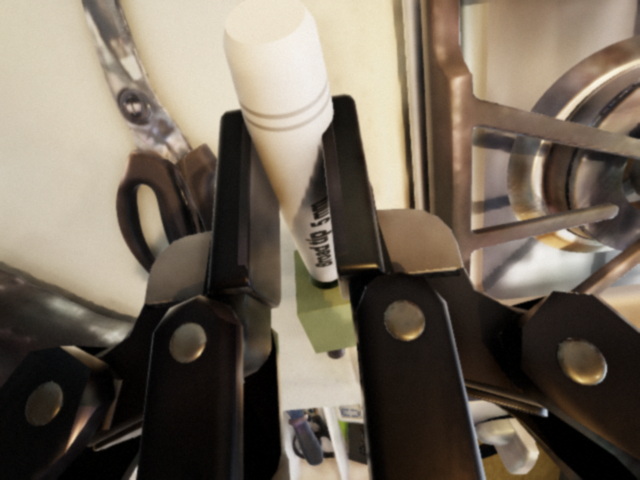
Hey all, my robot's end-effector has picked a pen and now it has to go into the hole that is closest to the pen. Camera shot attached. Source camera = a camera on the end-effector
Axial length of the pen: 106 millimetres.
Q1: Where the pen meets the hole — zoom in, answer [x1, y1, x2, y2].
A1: [230, 150, 430, 350]
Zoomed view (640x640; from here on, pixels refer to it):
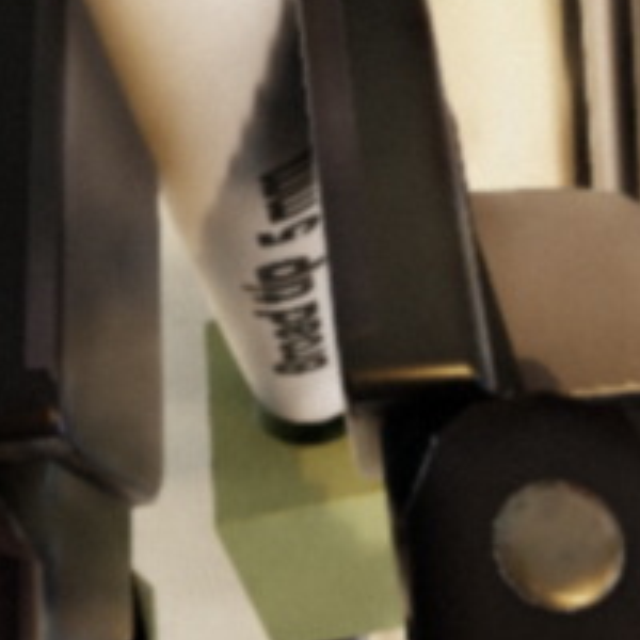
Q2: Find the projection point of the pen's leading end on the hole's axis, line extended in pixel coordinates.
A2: (305, 367)
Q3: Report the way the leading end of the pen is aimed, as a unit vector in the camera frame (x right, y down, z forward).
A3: [0.10, 0.39, 0.92]
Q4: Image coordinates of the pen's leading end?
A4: (307, 363)
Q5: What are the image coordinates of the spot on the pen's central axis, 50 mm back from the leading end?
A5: (266, 205)
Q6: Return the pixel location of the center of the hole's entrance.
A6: (313, 393)
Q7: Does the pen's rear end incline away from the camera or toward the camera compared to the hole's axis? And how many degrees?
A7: Toward, 23 degrees
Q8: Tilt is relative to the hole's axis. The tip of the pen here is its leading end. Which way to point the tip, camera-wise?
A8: Toward the camera.
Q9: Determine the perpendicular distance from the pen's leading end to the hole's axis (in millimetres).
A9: 0.7 mm
